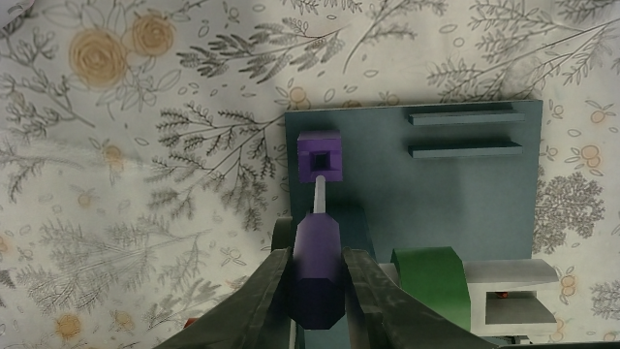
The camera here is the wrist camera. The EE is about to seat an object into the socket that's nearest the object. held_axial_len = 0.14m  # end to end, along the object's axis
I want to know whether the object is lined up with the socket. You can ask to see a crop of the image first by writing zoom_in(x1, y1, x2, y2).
zoom_in(280, 130, 380, 230)
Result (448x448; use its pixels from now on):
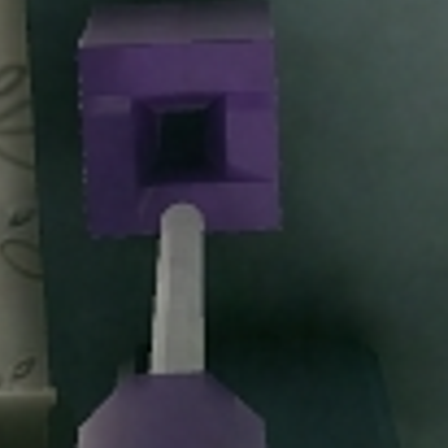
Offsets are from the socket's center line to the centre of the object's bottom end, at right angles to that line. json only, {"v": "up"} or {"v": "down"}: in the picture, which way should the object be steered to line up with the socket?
{"v": "up"}
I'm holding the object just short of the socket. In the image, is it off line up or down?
down
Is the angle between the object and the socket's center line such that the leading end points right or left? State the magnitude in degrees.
0 degrees
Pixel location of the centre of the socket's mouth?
(179, 139)
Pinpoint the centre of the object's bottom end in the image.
(182, 218)
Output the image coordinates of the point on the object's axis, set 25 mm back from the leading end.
(180, 271)
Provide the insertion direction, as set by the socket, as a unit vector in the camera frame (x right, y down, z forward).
[0.04, -0.25, 0.97]
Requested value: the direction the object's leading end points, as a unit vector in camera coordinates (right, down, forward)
[0.03, -0.24, 0.97]
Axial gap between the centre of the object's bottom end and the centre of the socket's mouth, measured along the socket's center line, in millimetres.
Hard to tell from nearly end-on: roughly 0 to 22 mm. A look from the side would help.
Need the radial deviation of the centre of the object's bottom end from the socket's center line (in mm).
8
